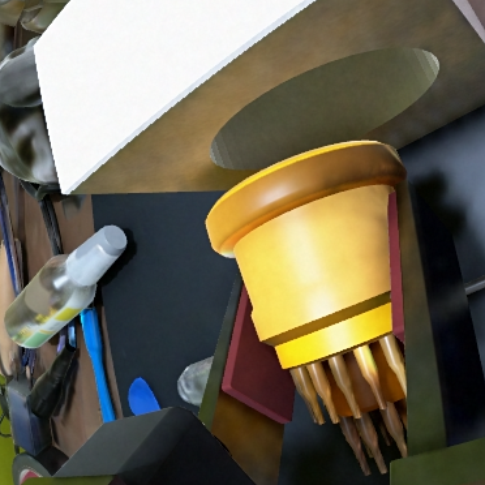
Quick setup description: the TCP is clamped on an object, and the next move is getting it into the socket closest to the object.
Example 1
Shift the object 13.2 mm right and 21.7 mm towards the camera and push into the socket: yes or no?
No. Tilt the object's tail end 4 deg away from the camera, pivoting on its leading end. Then make that move, and push it straight in.
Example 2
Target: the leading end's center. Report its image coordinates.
(300, 187)
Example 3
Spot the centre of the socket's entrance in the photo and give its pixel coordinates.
(327, 116)
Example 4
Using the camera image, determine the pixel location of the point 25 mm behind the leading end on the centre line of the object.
(333, 271)
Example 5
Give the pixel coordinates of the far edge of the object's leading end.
(313, 207)
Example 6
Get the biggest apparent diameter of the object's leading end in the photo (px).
200
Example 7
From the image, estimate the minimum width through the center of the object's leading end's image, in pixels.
57
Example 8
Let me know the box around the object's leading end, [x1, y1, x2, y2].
[205, 137, 392, 227]
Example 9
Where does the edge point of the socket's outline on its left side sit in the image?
(215, 163)
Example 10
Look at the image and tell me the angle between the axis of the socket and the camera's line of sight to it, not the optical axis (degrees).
72
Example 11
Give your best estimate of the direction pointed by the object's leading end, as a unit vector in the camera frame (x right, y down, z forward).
[-0.35, -0.90, 0.26]
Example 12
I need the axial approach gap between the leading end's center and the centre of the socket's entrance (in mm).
8.9
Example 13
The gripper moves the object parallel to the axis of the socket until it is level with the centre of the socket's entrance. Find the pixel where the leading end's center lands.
(289, 158)
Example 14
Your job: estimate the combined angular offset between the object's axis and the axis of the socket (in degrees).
4
